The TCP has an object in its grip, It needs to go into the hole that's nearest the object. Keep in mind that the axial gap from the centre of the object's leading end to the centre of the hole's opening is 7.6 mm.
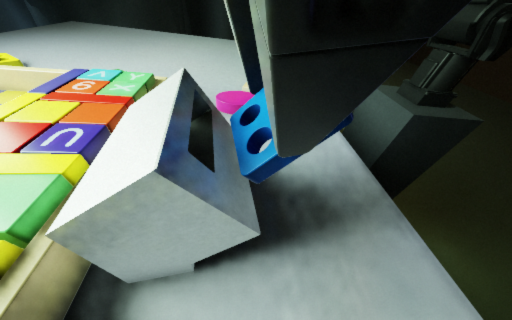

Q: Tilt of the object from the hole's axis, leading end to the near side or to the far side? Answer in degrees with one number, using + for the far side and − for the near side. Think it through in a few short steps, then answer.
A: If it were straight, the object would be seen about 76° from end-on
It's seen about 70° from end-on
Its back end leans 76 - 70 = 6° to the near side, so its leading end points to the far side
Final answer: +6
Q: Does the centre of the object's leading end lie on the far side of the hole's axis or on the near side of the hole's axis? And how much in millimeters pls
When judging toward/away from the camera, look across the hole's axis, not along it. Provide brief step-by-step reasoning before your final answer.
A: Leading end at [239, 147], hole at [203, 123]
Gap along the axis ≈ 7.6 mm
Pushed straight in, it lands at [226, 154]
Its miss has a component of 3.9 px to the far side
Scale that way ≈ 0.73 px/mm
Offset = 3.9 / 0.73 = 5.3 mm
Final answer: far side, 5.3 mm
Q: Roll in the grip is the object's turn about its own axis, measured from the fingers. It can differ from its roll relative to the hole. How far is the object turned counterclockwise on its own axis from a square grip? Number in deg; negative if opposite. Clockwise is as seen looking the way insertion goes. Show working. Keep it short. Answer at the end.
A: Across its leading end, its midline runs from [233, 142] to [245, 151]
Square in the fingers, that would run from [233, 142] to [245, 151]
So it's rolled about 0°
Final answer: 0
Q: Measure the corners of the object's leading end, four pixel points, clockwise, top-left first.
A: [228, 118], [239, 127], [254, 185], [240, 177]
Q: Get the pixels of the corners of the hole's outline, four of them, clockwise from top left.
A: [194, 88], [211, 108], [214, 173], [187, 151]
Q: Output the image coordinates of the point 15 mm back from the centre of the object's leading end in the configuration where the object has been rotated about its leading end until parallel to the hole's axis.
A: [267, 131]
